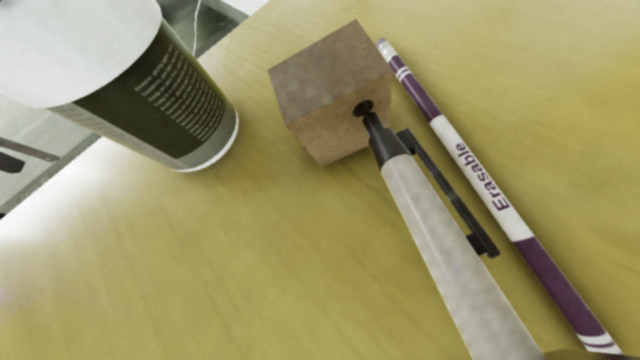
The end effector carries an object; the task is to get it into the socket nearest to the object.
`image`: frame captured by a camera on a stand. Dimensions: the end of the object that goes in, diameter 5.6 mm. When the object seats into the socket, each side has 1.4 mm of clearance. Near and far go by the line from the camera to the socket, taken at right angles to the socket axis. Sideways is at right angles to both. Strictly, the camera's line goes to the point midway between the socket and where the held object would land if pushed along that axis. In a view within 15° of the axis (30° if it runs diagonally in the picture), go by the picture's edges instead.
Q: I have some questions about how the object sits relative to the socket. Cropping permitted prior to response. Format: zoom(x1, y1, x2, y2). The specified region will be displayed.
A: zoom(310, 80, 440, 210)
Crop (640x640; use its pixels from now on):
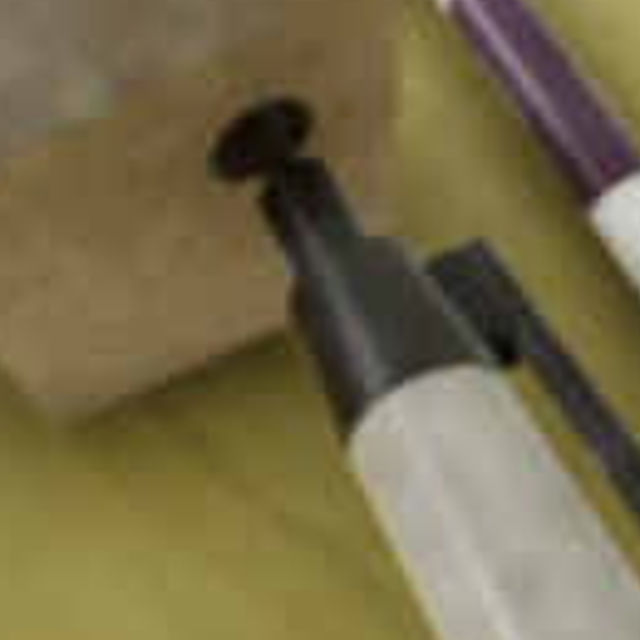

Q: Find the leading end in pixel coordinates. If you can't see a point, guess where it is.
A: (291, 186)

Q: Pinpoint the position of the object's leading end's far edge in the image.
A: (305, 211)

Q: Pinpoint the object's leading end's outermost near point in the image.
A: (277, 159)

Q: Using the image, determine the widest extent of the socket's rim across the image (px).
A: 118 px

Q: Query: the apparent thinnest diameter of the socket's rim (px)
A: 65 px

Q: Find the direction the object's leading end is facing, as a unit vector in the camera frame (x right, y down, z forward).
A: [-0.18, -0.77, 0.61]

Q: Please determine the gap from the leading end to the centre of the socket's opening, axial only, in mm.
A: 6.0 mm

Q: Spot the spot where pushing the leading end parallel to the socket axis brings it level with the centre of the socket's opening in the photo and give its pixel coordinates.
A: (259, 127)

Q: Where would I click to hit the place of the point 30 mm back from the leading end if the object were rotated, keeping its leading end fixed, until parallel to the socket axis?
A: (494, 551)

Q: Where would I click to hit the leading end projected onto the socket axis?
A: (292, 200)

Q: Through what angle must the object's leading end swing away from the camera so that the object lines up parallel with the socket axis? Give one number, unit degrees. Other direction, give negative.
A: -16

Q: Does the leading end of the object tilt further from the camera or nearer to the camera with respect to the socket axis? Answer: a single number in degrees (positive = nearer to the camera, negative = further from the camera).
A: -16

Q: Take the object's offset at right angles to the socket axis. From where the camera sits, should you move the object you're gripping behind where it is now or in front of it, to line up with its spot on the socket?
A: Behind

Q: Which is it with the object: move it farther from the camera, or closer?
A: Move it farther from the camera, 1.8 mm.
